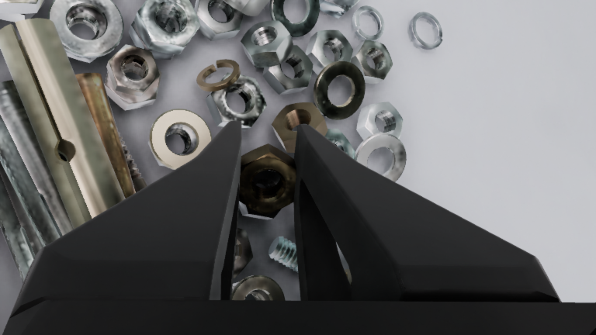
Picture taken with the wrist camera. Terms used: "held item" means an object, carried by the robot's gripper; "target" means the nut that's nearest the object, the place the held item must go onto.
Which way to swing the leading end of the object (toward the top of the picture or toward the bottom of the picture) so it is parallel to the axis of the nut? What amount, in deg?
25° down

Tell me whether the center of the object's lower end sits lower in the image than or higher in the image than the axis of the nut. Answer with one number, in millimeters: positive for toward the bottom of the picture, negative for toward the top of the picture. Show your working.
Leading end at (265, 173), nut at (265, 192)
Gap along the axis ≈ 6.0 mm
Pushed straight on, it lands at (257, 176)
Its miss has a component of 17.7 px toward the top of the picture
Scale that way ≈ 3.76 px/mm
Offset = 17.7 / 3.76 = 4.7 mm
Answer: -4.7
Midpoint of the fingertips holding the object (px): (268, 144)
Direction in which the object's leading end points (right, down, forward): [-0.11, -0.39, 0.91]
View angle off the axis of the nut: 22°
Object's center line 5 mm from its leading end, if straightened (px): (273, 170)
